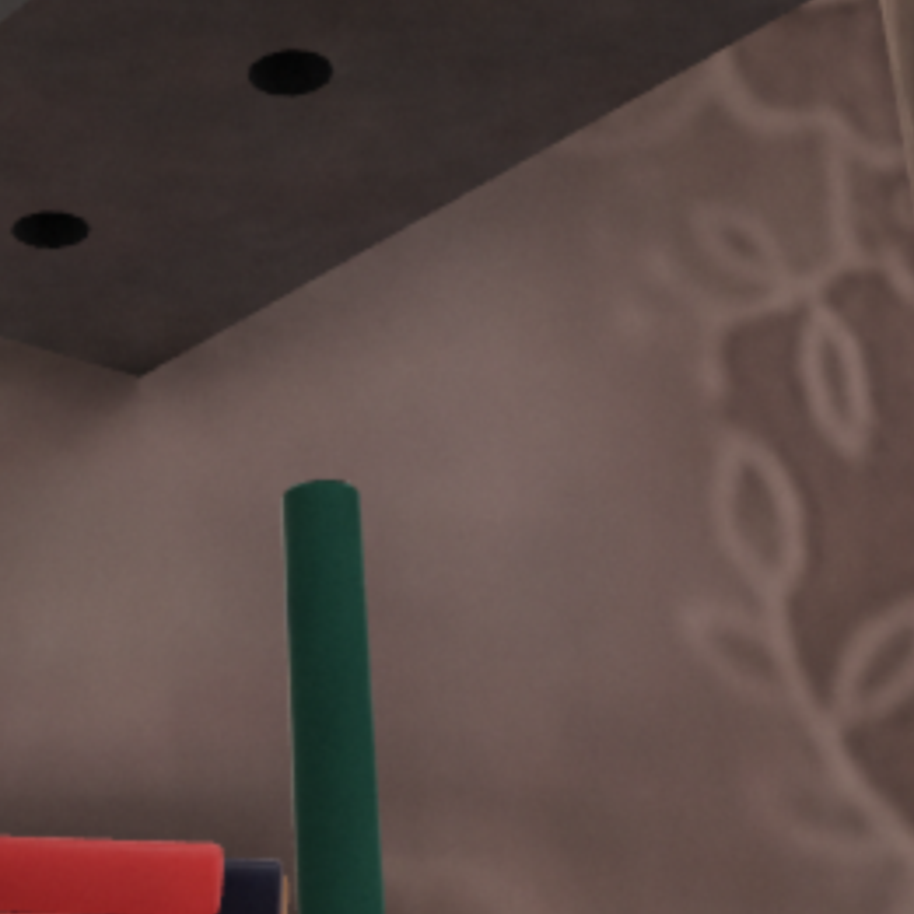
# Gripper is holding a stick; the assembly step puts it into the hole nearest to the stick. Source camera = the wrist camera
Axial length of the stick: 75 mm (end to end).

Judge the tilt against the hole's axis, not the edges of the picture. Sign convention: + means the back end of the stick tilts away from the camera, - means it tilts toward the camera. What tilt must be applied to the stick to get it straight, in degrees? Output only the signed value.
-5
